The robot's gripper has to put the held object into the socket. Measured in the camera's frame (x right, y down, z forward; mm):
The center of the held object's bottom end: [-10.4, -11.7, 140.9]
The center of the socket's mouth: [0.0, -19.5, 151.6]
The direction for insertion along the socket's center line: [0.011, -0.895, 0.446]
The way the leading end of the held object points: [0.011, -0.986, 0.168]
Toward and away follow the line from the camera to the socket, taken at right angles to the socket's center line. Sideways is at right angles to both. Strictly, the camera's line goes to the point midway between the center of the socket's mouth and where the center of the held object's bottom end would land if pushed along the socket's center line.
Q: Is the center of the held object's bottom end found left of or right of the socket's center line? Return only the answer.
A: left
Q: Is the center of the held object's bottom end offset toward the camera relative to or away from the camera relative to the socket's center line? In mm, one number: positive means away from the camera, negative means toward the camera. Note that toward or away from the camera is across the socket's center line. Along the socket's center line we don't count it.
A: -5.6
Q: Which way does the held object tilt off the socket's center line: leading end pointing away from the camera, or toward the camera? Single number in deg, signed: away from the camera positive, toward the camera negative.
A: -17
